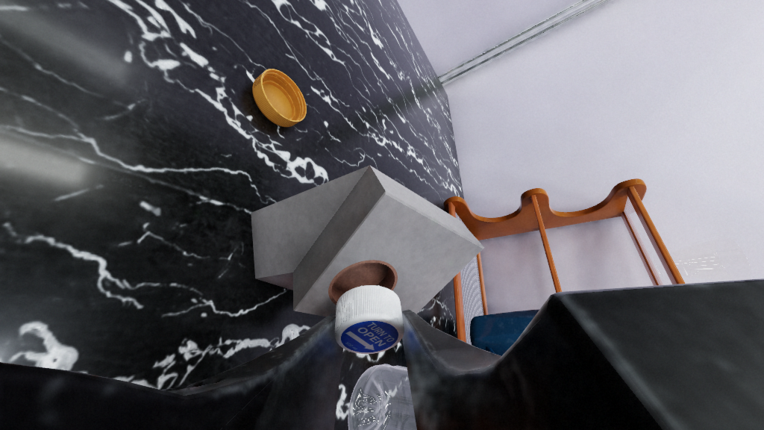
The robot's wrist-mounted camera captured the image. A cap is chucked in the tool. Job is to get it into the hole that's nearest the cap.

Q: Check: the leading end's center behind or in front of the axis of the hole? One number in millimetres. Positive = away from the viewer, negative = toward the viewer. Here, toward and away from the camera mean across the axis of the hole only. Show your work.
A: Leading end at (368, 305), hole at (364, 286)
Gap along the axis ≈ 6.9 mm
Pushed straight in, it lands at (365, 294)
Its miss has a component of 7.9 px away from the viewer
Scale that way ≈ 1.28 px/mm
Offset = 7.9 / 1.28 = 6.2 mm
Answer: 6.2
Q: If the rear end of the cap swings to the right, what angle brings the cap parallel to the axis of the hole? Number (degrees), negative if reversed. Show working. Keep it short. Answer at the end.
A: Leading end at (368, 305)
10 mm back along its center line: (369, 325)
If it were straight, that would be at (374, 324)
The difference has a component of 4.6 px to the left
At about 2.28 px/mm, that's 4.6 / 2.28 = 2.0 mm
Its rear end leans asin(2.0 / 10) = 12° that way, so its leading end points to the right
Answer: 12
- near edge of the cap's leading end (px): (362, 285)
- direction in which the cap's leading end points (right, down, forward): [-0.08, -0.57, 0.82]
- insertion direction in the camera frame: [-0.28, -0.56, 0.78]
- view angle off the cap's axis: 54 deg
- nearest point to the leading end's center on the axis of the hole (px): (367, 297)
